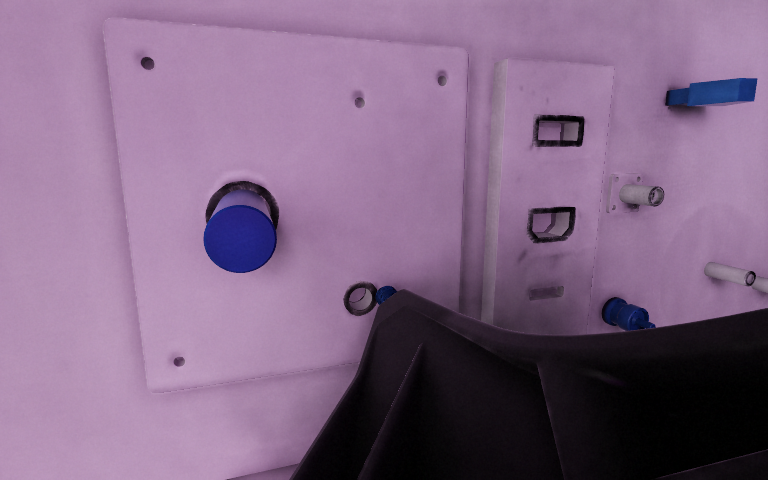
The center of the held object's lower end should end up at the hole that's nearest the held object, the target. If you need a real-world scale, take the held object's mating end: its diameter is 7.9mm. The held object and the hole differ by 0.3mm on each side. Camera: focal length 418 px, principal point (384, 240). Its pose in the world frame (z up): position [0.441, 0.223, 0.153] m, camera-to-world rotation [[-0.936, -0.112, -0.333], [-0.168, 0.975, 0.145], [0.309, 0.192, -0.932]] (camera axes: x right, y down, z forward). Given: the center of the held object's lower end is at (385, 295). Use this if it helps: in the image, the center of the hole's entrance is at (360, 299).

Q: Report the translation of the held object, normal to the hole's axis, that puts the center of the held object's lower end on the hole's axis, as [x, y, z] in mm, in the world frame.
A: [8.6, 2.6, 0.0]
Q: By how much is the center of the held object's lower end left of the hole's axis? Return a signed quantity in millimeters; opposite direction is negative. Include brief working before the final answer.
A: Leading end at (385, 295), hole at (360, 299)
Gap along the axis ≈ 1.5 mm
Pushed straight in, it lands at (384, 294)
Its miss has a component of 23.8 px right
Scale that way ≈ 2.68 px/mm
Offset = 23.8 / 2.68 = 8.9 mm
So: -8.9
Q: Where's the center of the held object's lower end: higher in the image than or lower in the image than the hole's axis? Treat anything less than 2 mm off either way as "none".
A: none
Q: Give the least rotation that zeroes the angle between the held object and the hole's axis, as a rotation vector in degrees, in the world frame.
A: [2, -1, 0]
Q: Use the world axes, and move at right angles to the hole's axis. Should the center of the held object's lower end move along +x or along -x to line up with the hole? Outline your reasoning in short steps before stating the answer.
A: Move right ≈ -8.9 mm, along [-0.98, -0.18, 0.00]
Move down in the image ≈ 1.0 mm, along [-0.18, 0.98, 0.00]
x: -8.9 × -0.98 + 1.0 × -0.18 = 8.5 mm
So: +x
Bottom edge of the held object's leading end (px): (385, 305)
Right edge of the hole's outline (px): (372, 298)
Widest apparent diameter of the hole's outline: 24 px
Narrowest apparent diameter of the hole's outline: 22 px
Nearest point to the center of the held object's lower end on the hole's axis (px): (362, 300)
